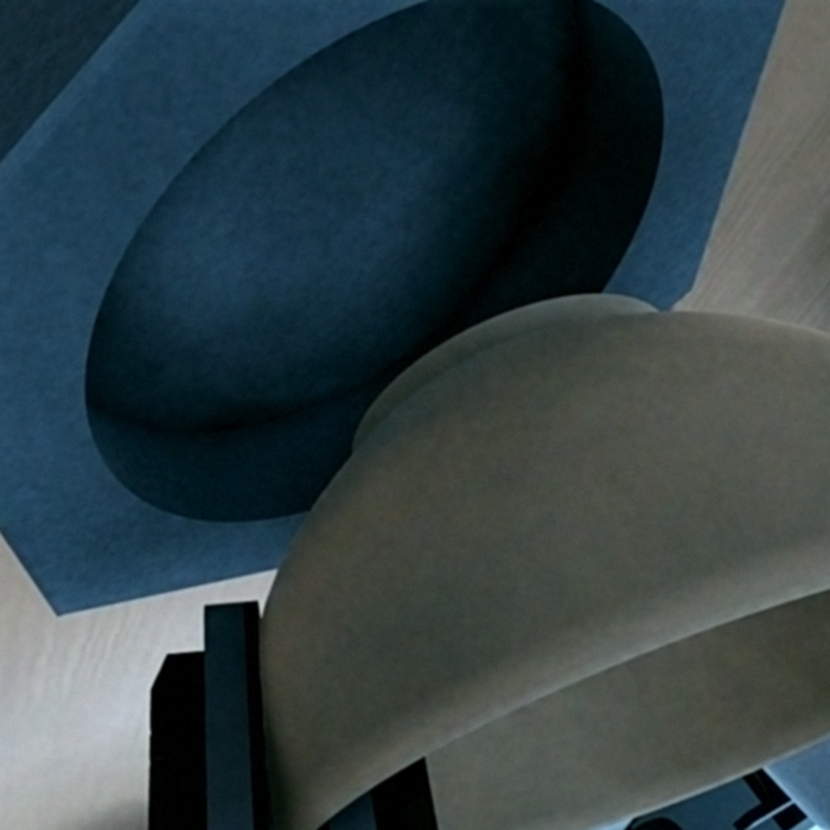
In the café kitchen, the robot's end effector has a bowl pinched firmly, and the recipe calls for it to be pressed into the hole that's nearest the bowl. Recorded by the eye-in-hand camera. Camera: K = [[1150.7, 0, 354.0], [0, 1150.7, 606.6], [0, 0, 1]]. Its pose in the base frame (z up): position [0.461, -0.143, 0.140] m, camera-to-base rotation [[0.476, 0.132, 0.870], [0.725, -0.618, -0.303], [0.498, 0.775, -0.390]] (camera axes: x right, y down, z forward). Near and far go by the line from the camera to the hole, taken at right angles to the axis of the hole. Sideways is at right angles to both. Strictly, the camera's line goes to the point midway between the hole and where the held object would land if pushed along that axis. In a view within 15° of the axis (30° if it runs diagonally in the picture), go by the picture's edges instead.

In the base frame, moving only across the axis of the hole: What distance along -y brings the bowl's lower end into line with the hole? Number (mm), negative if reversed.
1.1
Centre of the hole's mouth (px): [390, 305]
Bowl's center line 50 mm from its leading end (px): [652, 728]
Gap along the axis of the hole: 9.0 mm
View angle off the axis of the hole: 56 degrees
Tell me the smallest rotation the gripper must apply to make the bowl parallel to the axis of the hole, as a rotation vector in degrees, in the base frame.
[-12, 4, 0]
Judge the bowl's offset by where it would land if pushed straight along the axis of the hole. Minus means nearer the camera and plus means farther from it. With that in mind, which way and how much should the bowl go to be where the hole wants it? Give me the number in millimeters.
-26.3 mm
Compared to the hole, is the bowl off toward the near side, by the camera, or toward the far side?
Toward the far side, 26.3 mm.
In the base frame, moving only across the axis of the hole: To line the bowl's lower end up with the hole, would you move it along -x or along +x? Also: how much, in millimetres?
-x, 26.7 mm
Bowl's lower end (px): [511, 409]
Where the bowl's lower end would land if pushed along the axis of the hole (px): [477, 365]
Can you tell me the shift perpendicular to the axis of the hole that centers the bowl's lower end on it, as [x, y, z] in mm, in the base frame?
[-26.7, -1.1, 0.0]
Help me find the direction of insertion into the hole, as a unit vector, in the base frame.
[0.00, 0.00, -1.00]
